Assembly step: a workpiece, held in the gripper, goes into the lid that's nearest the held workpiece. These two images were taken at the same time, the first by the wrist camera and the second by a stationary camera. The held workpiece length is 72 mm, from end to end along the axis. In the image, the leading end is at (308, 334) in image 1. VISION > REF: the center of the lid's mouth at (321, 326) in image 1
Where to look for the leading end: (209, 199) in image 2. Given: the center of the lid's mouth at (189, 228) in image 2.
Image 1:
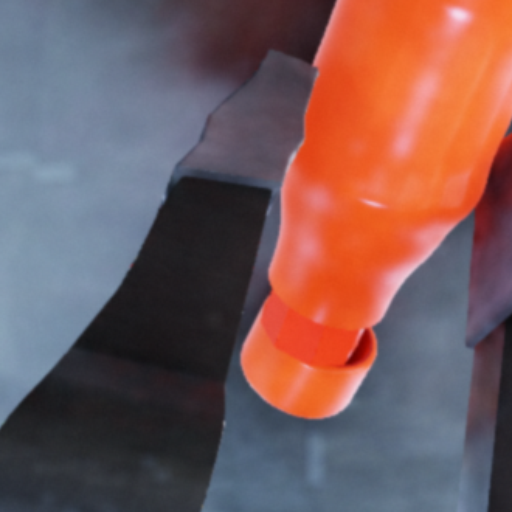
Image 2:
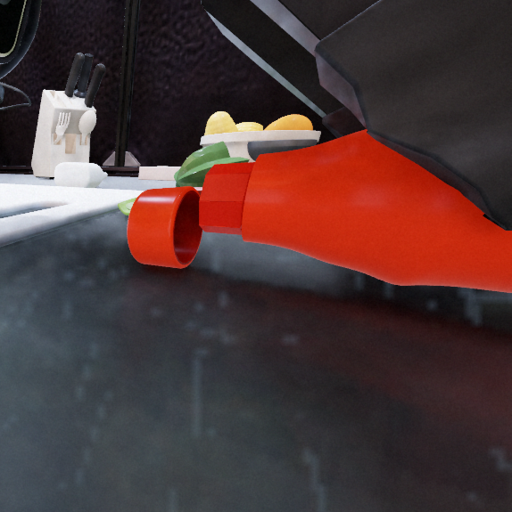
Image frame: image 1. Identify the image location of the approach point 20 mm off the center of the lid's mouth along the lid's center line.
(371, 234)
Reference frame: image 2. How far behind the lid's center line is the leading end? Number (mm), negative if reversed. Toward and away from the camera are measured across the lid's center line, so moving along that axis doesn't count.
+3.0
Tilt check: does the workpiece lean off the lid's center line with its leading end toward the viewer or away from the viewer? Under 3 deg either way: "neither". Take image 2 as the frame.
Toward
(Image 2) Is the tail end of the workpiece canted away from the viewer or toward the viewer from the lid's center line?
Away
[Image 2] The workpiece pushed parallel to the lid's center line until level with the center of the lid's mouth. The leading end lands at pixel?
(196, 199)
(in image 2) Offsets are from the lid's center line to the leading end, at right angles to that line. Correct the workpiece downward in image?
Yes
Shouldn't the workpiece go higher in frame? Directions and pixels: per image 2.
No
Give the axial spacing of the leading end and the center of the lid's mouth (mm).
3.0
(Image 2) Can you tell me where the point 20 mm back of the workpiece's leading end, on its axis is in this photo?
(318, 200)
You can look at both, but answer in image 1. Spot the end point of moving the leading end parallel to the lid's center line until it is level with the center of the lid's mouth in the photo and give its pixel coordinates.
(301, 347)
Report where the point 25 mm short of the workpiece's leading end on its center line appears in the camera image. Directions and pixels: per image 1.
(363, 204)
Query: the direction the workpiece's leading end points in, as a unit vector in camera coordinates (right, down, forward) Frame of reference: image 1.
[-0.31, 0.77, 0.55]
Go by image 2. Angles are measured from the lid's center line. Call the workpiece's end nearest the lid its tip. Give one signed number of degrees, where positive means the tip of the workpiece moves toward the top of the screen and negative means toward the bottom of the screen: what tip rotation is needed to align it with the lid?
-3
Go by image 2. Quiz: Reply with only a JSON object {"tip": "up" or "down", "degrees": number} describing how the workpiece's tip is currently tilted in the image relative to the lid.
{"tip": "up", "degrees": 3}
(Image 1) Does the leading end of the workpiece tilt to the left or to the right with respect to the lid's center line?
Right
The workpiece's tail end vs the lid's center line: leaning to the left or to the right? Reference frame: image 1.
Left
